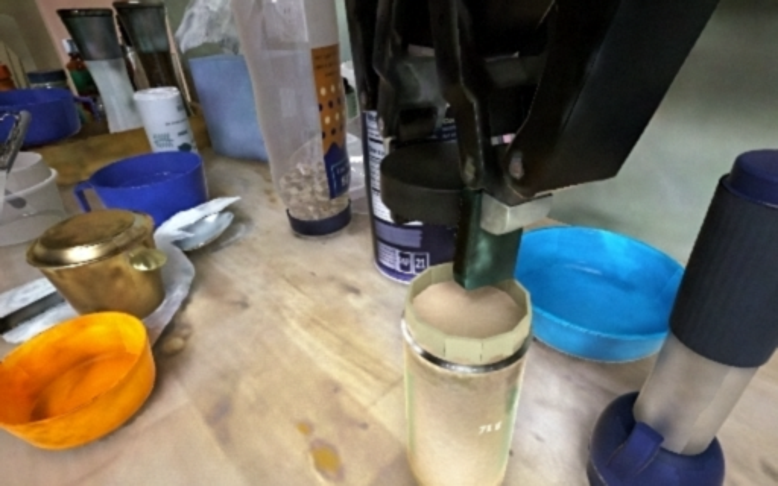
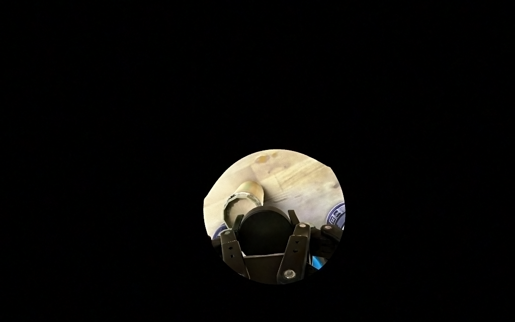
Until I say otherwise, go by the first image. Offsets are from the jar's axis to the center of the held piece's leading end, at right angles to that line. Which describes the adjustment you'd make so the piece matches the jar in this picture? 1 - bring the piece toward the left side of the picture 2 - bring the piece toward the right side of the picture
2
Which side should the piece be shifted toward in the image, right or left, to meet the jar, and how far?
Right, 10.0 mm
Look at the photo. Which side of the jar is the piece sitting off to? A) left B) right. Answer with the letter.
A
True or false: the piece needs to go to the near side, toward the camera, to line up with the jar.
True
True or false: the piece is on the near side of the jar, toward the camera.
False
